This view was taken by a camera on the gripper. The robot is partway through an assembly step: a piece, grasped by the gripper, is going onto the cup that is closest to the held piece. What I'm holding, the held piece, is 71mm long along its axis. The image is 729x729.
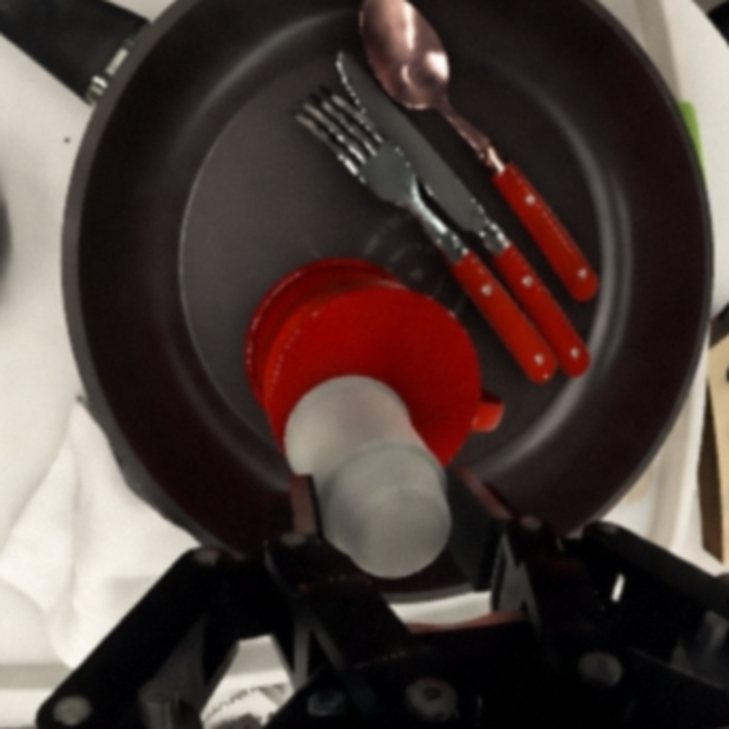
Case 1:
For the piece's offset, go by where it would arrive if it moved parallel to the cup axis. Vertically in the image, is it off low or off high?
Low
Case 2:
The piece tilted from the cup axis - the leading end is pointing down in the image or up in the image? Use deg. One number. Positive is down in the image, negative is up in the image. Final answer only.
-1
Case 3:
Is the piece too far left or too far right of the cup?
left
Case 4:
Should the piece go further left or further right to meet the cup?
right
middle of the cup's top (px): (380, 398)
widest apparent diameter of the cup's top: 220 px
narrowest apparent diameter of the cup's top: 203 px
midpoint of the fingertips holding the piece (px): (375, 500)
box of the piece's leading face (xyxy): [284, 375, 409, 493]
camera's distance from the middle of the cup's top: 20.6 cm
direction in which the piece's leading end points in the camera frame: [-0.06, -0.26, 0.96]
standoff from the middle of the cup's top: 0.4 mm
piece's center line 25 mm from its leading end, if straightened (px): (363, 464)
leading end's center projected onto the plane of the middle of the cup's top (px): (348, 436)
